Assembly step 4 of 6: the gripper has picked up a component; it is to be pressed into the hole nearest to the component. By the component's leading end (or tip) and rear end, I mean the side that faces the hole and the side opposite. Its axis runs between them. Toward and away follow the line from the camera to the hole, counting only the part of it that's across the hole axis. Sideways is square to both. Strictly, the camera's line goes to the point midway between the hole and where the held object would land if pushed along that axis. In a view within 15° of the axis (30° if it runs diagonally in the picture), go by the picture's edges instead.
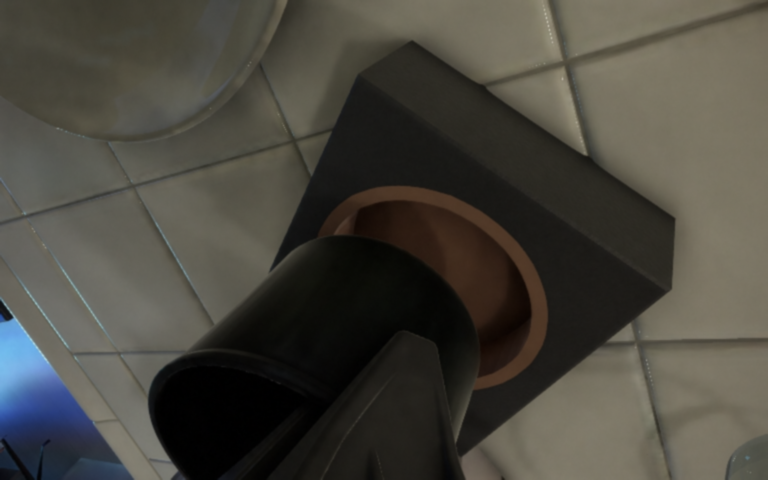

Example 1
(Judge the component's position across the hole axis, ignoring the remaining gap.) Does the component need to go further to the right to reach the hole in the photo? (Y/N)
Y

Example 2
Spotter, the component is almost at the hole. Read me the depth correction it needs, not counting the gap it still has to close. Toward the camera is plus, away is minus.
+5.3 mm

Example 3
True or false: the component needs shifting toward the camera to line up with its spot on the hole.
True

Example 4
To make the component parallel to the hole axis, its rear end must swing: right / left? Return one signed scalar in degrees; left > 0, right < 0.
1
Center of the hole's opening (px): [421, 297]
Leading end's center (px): [376, 322]
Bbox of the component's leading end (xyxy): [286, 232, 478, 399]
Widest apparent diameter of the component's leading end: 210 px
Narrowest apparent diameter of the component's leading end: 143 px
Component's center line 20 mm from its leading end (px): [349, 364]
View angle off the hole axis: 43°
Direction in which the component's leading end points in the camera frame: [0.39, -0.51, 0.76]

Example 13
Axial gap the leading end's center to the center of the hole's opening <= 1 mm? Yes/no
No
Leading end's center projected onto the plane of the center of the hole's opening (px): [396, 294]
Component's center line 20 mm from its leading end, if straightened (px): [348, 363]
